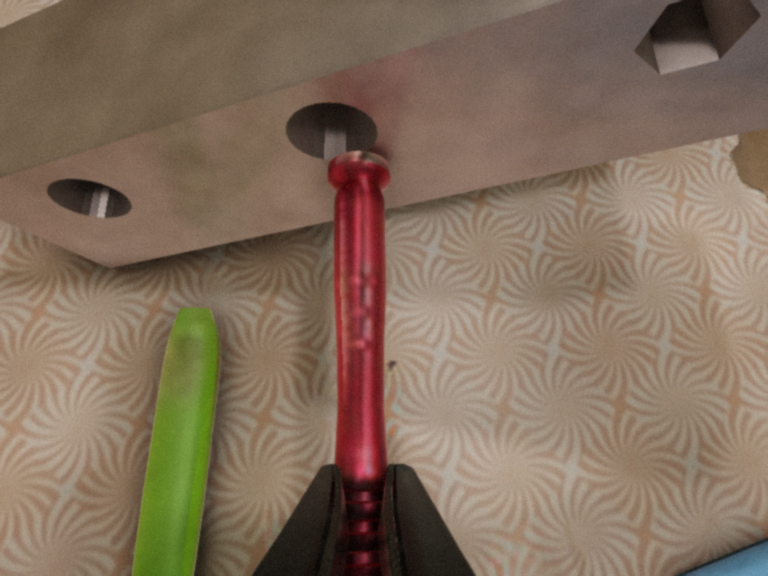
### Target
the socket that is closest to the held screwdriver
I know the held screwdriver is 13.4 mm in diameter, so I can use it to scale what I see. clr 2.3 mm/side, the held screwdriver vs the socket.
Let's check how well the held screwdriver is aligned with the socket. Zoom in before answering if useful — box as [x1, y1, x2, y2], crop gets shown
[190, 40, 530, 380]
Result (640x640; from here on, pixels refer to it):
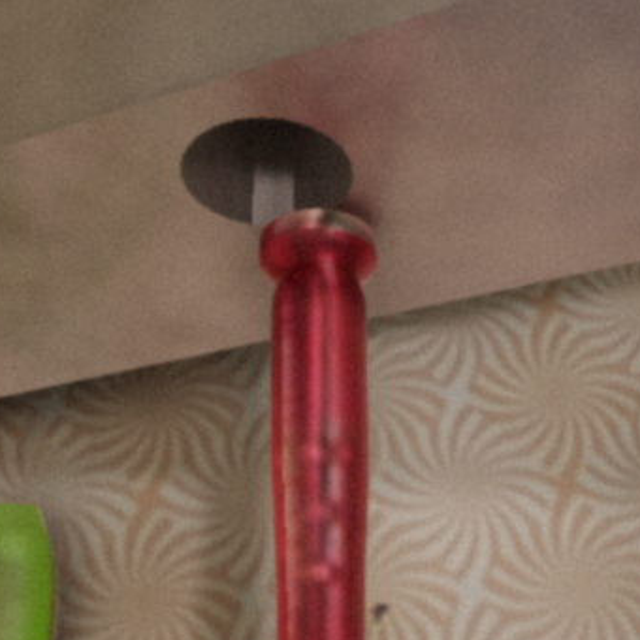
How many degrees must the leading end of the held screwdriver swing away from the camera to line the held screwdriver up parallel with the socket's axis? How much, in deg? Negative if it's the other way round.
-2
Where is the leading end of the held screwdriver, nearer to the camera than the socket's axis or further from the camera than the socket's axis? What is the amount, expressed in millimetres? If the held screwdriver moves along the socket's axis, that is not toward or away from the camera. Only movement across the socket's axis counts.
Further, 9.9 mm
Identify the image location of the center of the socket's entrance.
(267, 175)
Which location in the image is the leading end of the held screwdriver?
(318, 237)
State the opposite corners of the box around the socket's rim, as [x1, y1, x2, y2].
[180, 117, 353, 225]
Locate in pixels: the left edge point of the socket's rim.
(180, 173)
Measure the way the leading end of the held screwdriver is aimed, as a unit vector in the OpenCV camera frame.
[-0.02, -0.92, 0.39]
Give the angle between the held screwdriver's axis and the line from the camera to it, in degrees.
55 degrees
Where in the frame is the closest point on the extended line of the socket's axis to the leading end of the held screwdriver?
(267, 182)
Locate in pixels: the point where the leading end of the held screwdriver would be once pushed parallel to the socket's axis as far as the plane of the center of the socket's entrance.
(318, 231)
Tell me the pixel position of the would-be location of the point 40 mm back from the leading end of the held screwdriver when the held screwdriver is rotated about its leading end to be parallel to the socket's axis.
(319, 576)
